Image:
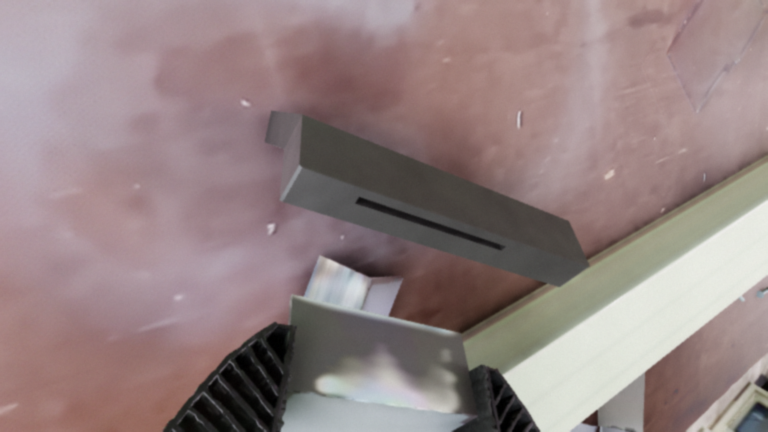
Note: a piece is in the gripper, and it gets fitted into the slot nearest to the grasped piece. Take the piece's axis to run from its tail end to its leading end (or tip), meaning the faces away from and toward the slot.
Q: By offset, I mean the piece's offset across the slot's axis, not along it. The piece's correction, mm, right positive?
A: 20.5 mm

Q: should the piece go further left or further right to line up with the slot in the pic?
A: further right

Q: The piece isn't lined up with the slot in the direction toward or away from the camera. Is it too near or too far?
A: Too far

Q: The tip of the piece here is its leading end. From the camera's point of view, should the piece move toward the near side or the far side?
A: Toward the near side.
